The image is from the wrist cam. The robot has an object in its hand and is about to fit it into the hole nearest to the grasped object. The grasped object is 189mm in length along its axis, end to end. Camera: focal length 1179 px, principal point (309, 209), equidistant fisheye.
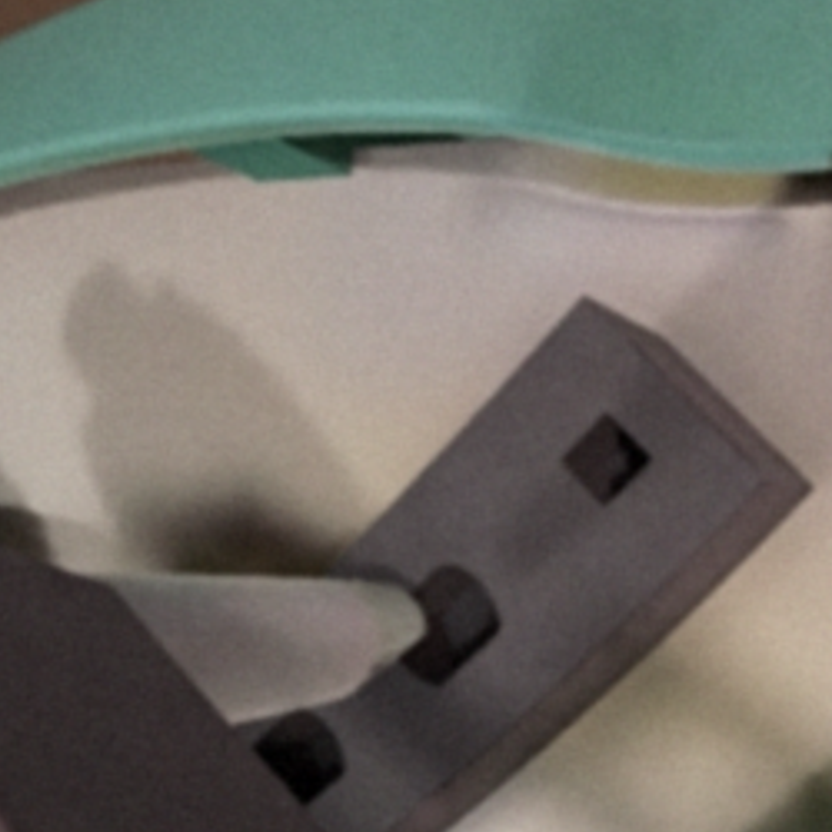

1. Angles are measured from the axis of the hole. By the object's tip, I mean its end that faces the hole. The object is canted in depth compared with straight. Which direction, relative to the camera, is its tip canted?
Away from the camera

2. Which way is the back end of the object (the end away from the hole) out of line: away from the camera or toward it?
Toward it

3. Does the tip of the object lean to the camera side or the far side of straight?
It leans to the far side, by 10°.
